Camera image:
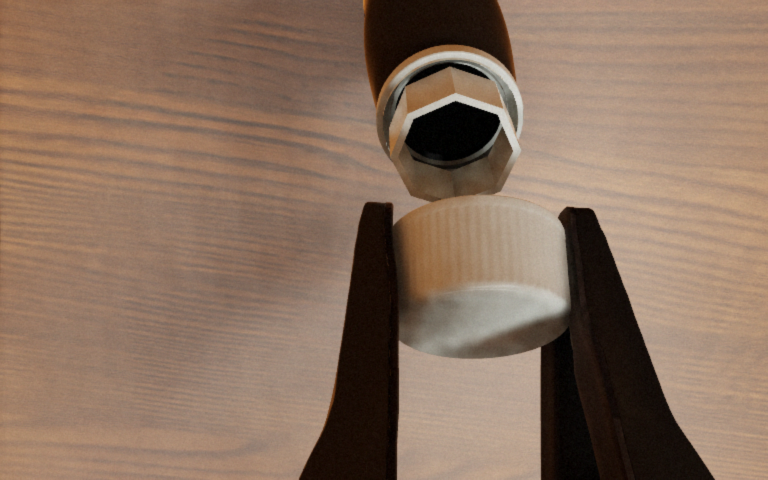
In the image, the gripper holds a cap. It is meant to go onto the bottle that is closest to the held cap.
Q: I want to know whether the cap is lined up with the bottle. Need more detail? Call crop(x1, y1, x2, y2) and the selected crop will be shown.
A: crop(250, 10, 640, 400)
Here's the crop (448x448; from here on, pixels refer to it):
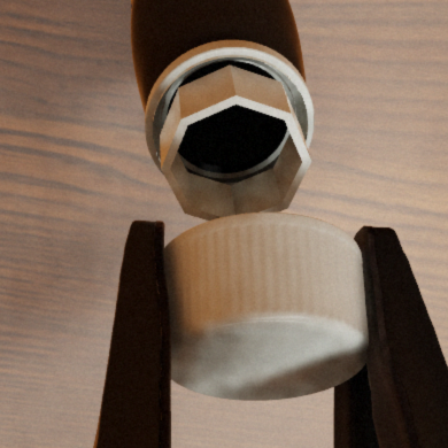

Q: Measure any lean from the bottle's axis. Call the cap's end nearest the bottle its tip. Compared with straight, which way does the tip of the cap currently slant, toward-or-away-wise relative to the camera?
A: Toward the camera

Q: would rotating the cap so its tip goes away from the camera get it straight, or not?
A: yes

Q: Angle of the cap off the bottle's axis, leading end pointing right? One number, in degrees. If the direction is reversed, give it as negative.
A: 6

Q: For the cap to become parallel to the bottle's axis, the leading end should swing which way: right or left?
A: Left

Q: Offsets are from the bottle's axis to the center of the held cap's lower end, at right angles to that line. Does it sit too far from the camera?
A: Yes.
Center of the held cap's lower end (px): x=257, y=266
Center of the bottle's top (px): x=236, y=165
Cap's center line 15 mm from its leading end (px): x=263, y=361
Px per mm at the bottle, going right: 6.2
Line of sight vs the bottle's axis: 29°

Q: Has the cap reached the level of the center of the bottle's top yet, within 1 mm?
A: No
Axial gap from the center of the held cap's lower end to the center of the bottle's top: 22.2 mm
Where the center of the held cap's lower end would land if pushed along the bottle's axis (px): x=244, y=190
